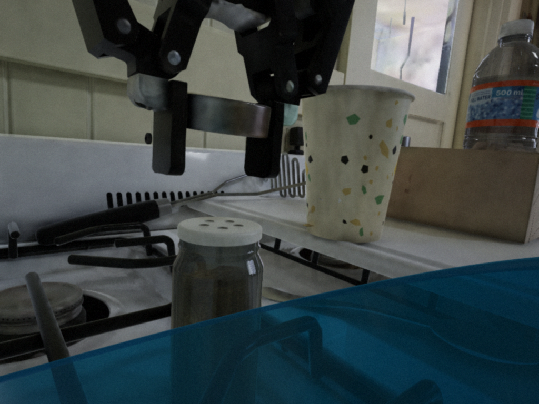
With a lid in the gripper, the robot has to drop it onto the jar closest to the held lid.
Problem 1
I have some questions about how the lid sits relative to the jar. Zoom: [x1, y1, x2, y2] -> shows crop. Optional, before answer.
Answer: [100, 80, 330, 310]
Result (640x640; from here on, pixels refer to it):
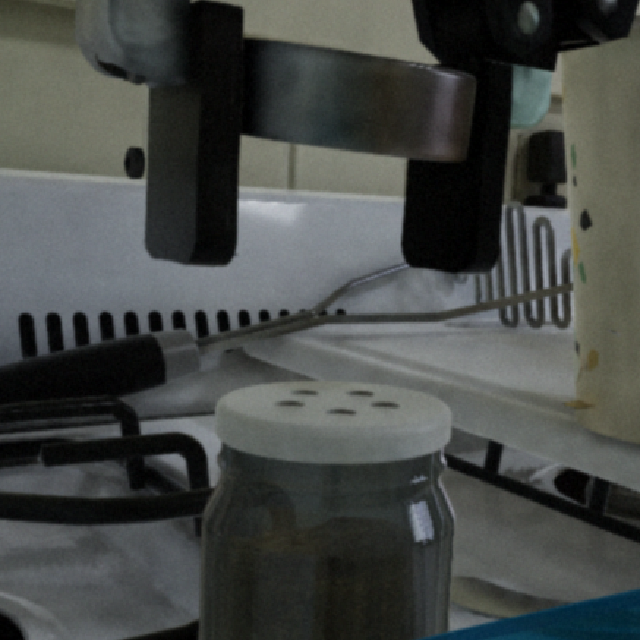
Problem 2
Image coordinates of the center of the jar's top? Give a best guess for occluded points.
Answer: (336, 401)
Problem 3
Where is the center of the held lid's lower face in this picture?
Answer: (336, 143)
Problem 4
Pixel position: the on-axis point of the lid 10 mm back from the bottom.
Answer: (343, 82)
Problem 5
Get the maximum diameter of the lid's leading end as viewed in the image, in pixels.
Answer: 267
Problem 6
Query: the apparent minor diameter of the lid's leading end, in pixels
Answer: 12
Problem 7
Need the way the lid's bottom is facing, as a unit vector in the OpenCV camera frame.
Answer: [-0.14, 0.97, 0.22]
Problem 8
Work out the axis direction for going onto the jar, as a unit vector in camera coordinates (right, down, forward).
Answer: [-0.06, 0.99, 0.14]
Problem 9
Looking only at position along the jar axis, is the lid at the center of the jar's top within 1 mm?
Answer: no
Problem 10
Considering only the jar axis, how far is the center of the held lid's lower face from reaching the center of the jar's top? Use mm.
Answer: 42.9 mm
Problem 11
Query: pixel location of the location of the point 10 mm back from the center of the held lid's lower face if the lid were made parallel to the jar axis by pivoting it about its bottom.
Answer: (339, 82)
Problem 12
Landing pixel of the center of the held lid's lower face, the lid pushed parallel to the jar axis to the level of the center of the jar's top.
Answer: (325, 395)
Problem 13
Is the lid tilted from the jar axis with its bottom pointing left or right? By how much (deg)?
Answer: 4 degrees left
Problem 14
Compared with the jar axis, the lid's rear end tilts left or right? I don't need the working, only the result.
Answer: right
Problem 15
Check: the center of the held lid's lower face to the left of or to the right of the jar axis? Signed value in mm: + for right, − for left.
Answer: -1.9
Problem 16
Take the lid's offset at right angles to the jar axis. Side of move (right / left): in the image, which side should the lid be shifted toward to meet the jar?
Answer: Right
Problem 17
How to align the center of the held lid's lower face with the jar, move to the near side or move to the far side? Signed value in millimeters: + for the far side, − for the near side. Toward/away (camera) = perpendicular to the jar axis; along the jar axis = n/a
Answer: -4.1
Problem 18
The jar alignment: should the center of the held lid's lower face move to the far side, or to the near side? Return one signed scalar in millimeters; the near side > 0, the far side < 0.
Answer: 4.1
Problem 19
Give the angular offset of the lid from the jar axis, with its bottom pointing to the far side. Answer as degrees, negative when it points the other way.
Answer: 6
